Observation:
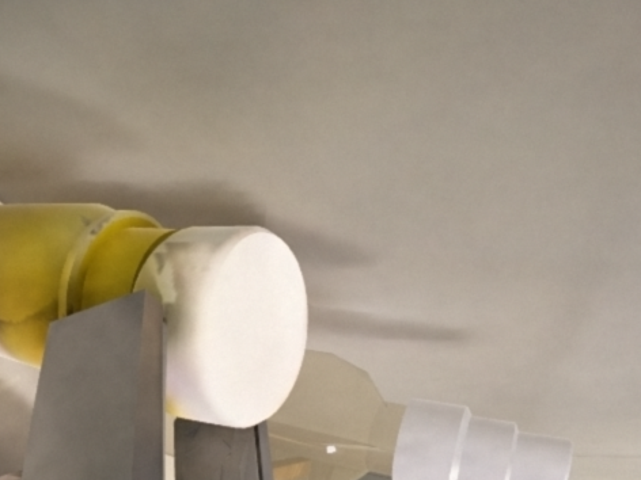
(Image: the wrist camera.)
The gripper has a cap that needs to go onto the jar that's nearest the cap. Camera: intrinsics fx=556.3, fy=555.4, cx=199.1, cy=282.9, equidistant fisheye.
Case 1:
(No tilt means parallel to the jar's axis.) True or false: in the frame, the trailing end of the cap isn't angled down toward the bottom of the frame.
True
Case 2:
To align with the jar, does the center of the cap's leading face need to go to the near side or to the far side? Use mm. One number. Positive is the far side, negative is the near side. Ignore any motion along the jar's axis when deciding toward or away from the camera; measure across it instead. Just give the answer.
+2
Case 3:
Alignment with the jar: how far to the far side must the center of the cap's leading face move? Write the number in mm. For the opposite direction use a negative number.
+2
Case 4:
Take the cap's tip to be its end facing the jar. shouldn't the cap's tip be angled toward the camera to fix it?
yes
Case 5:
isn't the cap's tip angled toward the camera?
no
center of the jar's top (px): (177, 303)
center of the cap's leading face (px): (192, 322)
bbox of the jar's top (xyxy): [128, 229, 216, 376]
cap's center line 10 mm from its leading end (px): (242, 326)
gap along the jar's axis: 5 mm
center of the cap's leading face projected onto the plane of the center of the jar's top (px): (166, 318)
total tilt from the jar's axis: 6°
